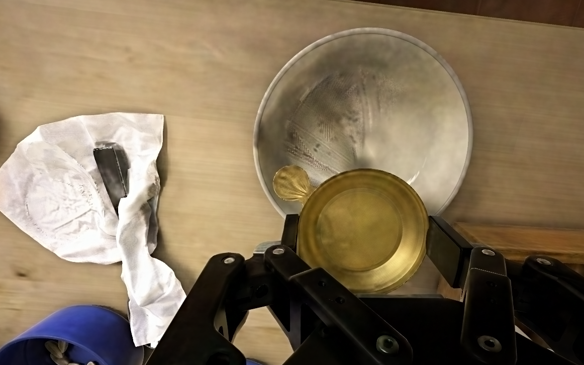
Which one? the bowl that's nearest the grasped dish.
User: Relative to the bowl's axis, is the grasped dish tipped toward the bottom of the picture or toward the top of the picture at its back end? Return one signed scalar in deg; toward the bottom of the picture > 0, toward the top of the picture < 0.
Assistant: -7
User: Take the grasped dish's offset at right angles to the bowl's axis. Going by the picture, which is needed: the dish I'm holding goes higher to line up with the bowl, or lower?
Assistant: higher
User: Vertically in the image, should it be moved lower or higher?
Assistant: Higher
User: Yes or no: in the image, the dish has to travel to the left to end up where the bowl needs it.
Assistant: No
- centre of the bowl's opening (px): (364, 150)
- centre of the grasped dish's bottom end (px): (359, 230)
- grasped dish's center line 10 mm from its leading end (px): (362, 235)
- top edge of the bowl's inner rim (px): (369, 32)
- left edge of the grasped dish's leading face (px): (311, 230)
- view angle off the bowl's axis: 14 degrees
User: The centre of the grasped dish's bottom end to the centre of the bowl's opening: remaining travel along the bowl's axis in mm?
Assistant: Hard to tell from nearly end-on: roughly 16 to 36 mm. A look from the side would help.
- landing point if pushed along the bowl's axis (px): (351, 213)
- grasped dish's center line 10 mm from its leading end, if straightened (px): (362, 237)
